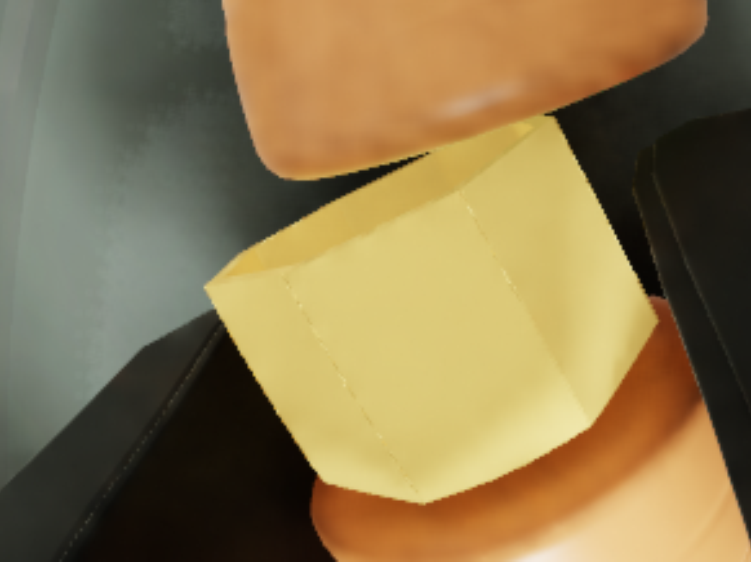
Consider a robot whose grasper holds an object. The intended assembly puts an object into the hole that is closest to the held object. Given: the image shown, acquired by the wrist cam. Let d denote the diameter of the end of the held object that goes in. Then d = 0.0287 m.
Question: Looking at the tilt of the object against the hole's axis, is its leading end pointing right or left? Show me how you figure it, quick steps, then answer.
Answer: Leading end at [378, 196]
30 mm back along its center line: [539, 472]
If it were straight, that would be at [485, 499]
The difference has a component of 59.8 px right
At about 11.6 px/mm, that's 59.8 / 11.6 = 5.2 mm
Its back end leans asin(5.2 / 30) = 10° that way, so its leading end points left
Final answer: Left
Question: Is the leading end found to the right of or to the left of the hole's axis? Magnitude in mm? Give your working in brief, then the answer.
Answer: Leading end at [378, 196], hole at [494, 116]
Gap along the axis ≈ 3.3 mm
Pushed straight in, it lands at [365, 157]
Its miss has a component of 135.8 px left
Scale that way ≈ 12.8 px/mm
Offset = 135.8 / 12.8 = 10.6 mm
Final answer: 10.6 mm left
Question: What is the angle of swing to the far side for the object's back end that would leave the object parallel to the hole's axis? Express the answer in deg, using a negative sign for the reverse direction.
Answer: -2
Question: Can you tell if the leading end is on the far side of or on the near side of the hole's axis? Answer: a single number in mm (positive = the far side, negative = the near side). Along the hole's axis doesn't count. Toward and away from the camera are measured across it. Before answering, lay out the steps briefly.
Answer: Leading end at [378, 196], hole at [494, 116]
Gap along the axis ≈ 3.3 mm
Pushed straight in, it lands at [365, 157]
Its miss has a component of 0.8 px to the far side
Scale that way ≈ 0.48 px/mm
Offset = 0.8 / 0.48 = 1.7 mm
Final answer: 1.7
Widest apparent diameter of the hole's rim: 396 px
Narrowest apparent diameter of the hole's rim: 17 px
